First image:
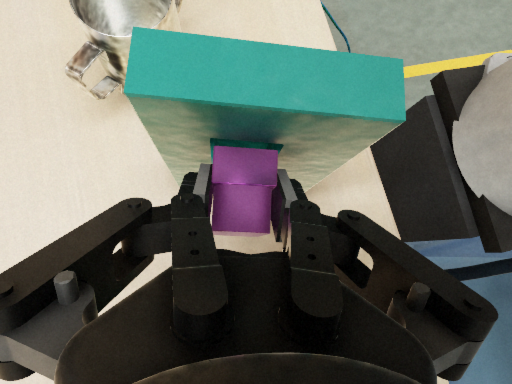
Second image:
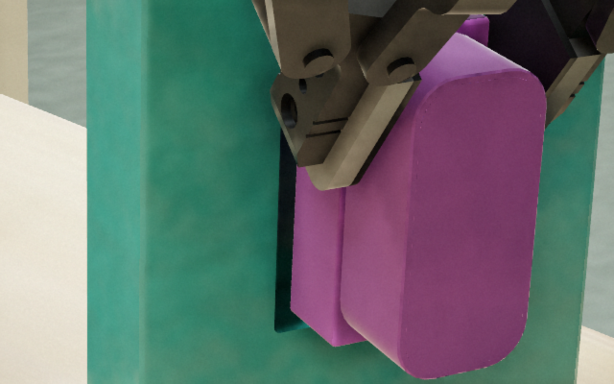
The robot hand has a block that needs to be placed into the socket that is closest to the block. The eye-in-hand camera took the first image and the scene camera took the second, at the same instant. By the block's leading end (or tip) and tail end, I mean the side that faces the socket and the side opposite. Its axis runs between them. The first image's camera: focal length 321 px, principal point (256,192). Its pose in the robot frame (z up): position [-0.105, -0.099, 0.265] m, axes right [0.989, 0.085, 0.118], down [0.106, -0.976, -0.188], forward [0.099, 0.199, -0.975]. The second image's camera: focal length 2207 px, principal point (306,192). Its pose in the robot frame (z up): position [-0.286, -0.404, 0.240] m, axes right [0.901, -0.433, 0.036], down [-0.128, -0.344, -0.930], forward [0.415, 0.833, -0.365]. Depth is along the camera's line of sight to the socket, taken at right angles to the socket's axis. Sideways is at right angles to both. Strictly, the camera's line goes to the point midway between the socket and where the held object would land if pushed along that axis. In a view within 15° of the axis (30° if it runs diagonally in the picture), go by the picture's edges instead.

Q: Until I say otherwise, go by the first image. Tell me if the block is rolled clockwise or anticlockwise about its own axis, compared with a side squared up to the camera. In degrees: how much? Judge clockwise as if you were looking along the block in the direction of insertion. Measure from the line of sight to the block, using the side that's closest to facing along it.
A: clockwise, 3°
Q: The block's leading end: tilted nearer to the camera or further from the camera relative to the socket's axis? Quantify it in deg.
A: nearer, 1°
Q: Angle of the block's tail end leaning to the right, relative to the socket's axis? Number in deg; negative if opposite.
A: 1
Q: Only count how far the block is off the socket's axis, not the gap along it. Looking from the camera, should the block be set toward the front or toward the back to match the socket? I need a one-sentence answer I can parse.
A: It should be set toward the back.
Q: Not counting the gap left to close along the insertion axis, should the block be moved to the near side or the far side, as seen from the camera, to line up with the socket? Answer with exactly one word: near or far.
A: far
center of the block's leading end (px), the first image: (241,164)
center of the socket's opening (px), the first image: (242,161)
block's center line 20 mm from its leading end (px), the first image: (239,199)
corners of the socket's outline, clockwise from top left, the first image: (209,137), (284,144), (264,177), (212,173)
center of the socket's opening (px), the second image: (359,161)
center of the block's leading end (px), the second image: (364,153)
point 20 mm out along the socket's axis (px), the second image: (410,196)
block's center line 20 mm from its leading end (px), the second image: (417,189)
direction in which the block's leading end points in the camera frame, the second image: [-0.48, -0.36, 0.80]
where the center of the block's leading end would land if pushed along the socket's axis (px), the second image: (358,148)
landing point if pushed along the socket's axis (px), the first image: (241,159)
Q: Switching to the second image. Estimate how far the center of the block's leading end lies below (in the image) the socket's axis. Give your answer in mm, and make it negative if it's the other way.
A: -2.0
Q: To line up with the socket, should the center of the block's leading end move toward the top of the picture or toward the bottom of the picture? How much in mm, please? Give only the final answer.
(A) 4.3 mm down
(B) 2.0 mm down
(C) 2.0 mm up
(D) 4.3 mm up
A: B
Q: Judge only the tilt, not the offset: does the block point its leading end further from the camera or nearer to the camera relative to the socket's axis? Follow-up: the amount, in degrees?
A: nearer, 1°
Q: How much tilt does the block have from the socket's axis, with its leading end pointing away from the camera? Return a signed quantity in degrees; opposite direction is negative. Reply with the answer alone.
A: -1
